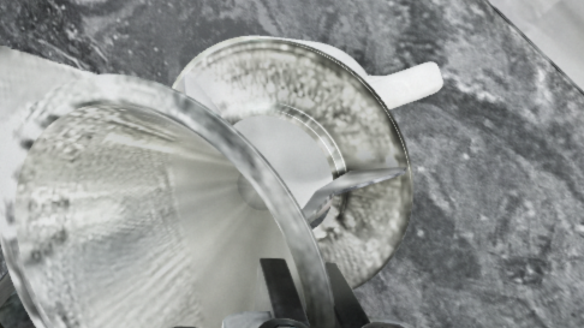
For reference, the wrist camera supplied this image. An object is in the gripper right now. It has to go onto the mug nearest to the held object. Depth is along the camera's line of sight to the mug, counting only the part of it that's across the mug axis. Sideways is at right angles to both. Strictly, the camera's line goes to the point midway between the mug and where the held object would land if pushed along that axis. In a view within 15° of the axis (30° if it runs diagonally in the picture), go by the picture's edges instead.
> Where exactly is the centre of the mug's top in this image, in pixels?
(250, 140)
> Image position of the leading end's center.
(273, 176)
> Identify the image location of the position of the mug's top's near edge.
(339, 88)
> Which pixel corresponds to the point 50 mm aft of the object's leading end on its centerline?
(204, 230)
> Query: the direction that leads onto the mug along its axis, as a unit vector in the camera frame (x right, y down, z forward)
[0.41, -0.23, 0.88]
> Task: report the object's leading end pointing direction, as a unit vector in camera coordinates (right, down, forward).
[0.52, -0.35, 0.78]
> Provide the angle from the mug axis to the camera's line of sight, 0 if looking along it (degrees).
21.6 degrees
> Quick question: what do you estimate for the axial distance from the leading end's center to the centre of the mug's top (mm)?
16 mm
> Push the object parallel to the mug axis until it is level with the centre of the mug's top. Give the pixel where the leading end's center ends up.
(286, 168)
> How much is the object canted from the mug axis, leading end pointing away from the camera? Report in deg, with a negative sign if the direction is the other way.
-10.7
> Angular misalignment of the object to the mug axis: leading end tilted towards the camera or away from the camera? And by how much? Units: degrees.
towards, 10.7 degrees
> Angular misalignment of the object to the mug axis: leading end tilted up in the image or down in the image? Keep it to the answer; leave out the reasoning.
up
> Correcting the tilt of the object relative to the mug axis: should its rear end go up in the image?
yes
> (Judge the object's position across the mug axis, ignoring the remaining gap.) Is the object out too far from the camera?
No
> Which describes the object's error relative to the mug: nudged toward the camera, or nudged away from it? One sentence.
It's nudged toward the camera.
